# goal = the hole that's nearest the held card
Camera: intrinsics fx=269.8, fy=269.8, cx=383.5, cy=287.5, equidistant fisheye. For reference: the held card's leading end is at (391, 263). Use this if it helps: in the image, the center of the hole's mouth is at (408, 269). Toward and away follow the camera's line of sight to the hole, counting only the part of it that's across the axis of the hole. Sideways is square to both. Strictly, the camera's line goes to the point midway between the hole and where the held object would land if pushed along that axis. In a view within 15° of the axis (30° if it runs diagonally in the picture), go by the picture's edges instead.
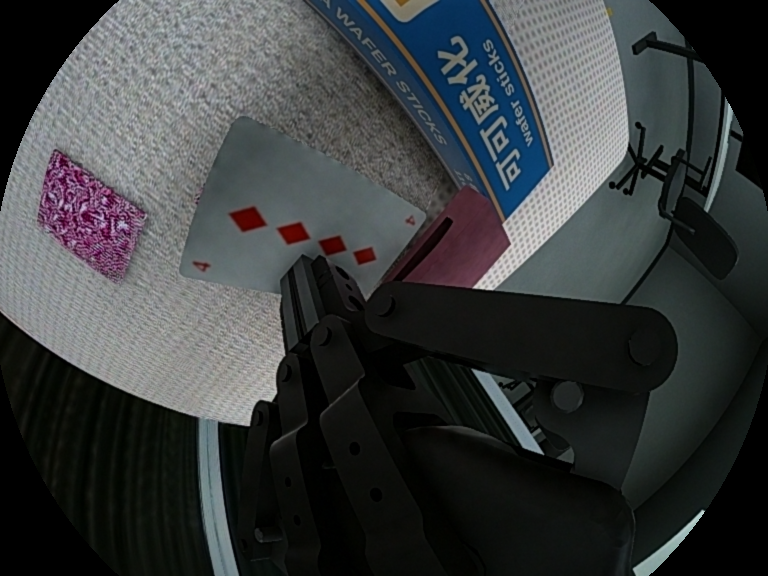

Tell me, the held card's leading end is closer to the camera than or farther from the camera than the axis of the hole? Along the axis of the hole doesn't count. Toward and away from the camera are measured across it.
farther
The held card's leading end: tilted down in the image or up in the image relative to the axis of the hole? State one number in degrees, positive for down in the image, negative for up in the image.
-4
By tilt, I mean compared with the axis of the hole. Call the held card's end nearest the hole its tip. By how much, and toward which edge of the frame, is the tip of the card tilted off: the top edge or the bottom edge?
4° toward the top edge
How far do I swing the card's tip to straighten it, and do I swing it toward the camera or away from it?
6°, away from the camera
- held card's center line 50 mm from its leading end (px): (299, 233)
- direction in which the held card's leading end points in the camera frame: [0.66, 0.15, 0.73]
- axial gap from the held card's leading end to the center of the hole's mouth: 3.4 mm
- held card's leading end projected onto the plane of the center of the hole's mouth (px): (395, 265)
